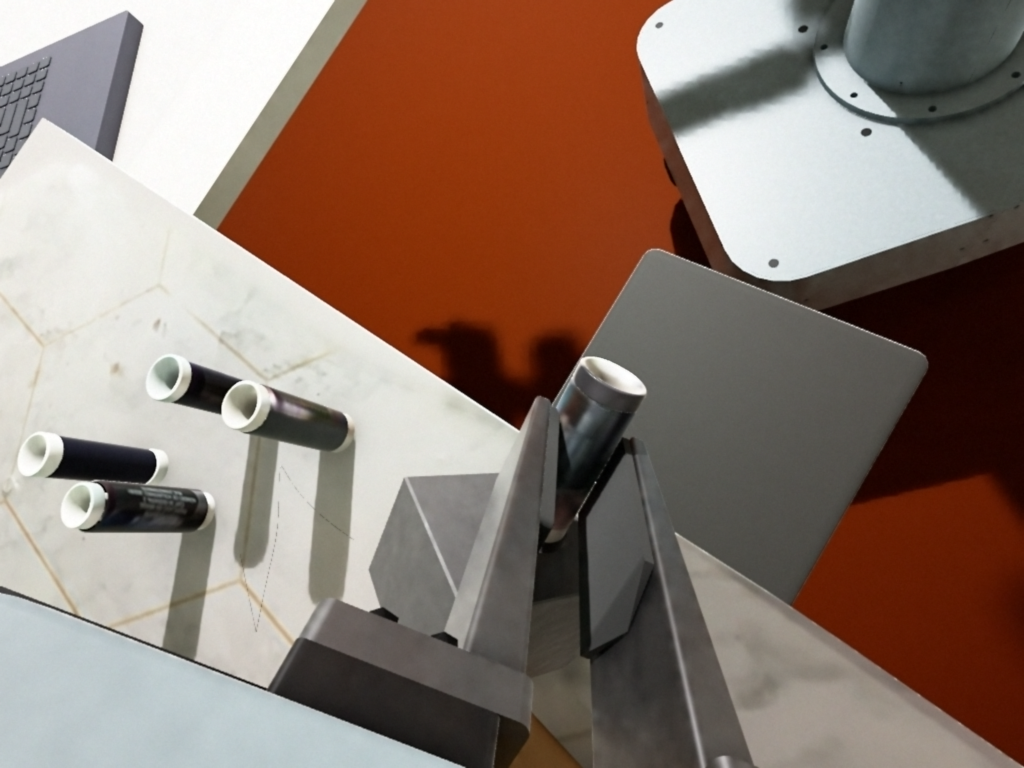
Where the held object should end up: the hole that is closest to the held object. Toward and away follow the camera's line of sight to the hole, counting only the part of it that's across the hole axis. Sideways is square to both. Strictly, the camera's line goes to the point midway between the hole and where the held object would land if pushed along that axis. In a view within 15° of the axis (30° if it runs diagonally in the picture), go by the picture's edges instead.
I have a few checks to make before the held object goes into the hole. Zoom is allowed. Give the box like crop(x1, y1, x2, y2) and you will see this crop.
crop(400, 280, 700, 580)
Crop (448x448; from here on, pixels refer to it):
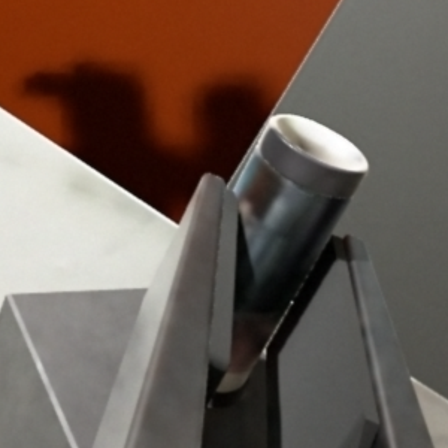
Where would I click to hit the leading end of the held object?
(202, 357)
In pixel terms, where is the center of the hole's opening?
(197, 362)
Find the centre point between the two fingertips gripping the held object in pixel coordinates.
(251, 271)
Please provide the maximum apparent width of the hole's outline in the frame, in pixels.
115 px
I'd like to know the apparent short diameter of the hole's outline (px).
73 px
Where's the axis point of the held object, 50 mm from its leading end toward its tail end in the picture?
(316, 150)
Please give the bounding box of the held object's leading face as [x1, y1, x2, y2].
[157, 324, 245, 393]
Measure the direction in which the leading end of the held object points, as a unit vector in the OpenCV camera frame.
[-0.39, 0.83, 0.40]
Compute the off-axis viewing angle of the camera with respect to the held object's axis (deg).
55°
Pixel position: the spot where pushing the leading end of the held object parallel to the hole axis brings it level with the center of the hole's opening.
(198, 364)
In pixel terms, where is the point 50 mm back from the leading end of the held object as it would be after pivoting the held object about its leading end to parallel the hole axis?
(315, 156)
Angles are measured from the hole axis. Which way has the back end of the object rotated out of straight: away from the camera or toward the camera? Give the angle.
Away from the camera, 3°
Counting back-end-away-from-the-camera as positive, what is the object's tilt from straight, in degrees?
3 degrees
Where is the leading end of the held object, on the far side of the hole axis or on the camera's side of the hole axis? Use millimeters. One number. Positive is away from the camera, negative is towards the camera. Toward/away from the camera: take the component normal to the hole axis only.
-0.3
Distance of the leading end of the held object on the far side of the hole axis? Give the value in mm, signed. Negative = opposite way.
-0.3
